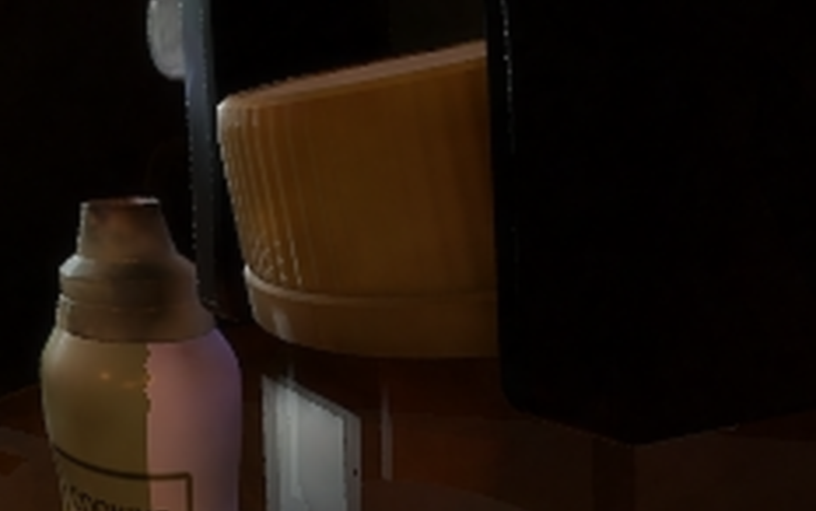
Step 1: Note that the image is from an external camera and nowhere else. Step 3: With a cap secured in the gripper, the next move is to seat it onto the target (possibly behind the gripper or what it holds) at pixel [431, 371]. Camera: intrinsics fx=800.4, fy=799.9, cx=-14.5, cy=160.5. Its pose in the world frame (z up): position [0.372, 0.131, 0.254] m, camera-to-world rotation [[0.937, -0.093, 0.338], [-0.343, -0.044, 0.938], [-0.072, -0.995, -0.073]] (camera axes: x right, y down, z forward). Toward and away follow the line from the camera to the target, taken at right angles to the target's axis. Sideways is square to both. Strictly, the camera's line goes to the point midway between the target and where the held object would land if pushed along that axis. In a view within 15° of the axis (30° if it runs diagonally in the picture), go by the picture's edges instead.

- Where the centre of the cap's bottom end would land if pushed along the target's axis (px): (453, 364)
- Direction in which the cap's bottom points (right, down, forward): [0.22, 0.97, 0.07]
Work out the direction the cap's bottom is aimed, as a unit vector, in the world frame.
[0.14, -0.06, -0.99]
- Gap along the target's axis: 7 mm
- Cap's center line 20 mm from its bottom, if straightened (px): (444, 57)
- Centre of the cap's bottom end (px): (451, 286)
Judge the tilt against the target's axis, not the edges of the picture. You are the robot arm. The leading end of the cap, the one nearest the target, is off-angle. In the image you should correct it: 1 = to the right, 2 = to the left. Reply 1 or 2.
2
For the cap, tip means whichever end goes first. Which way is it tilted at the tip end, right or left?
right
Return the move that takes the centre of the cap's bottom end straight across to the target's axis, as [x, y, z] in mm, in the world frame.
[-2.9, -0.2, 0.0]
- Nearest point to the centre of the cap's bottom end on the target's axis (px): (428, 292)
